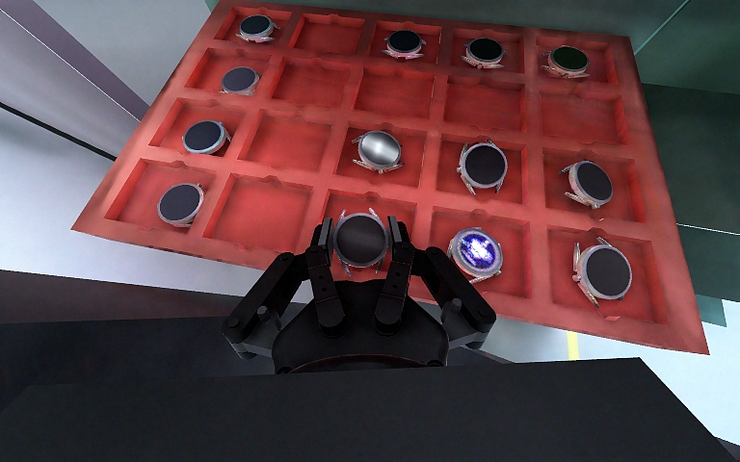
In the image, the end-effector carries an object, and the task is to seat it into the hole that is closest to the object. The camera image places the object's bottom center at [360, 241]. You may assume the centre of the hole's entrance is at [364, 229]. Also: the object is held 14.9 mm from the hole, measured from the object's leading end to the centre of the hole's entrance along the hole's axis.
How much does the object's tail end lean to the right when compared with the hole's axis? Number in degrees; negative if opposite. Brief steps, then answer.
Bottom at [360, 241]
10 mm back along its center line: [361, 238]
If it were straight, that would be at [359, 237]
The difference has a component of 1.3 px to the right
At about 1.21 px/mm, that's 1.3 / 1.21 = 1.1 mm
Its tail end leans asin(1.1 / 10) = 6° that way, so its bottom points to the left
Answer: 6

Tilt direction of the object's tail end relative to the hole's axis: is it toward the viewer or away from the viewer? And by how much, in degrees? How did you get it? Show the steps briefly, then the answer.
Bottom at [360, 241]
10 mm back along its center line: [361, 238]
If it were straight, that would be at [359, 237]
The difference has a component of 1.3 px toward the viewer
At about 1.15 px/mm, that's 1.3 / 1.15 = 1.1 mm
Its tail end leans asin(1.1 / 10) = 6° that way, so its bottom points away from the viewer
Answer: toward, 6°

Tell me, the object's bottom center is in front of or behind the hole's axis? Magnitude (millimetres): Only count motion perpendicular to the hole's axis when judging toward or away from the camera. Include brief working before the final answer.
Bottom at [360, 241], hole at [364, 229]
Gap along the axis ≈ 14.9 mm
Pushed straight in, it lands at [361, 245]
Its miss has a component of 15.9 px toward the viewer
Scale that way ≈ 1.01 px/mm
Offset = 15.9 / 1.01 = 15.7 mm
Answer: in front, 15.7 mm

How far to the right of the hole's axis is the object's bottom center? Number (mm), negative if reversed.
-5.8

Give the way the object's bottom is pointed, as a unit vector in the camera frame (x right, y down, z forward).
[-0.10, 0.24, 0.97]

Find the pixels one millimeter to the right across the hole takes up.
1.1

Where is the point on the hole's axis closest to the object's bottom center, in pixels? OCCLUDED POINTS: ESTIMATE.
[364, 223]

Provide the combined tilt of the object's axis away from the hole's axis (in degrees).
9°
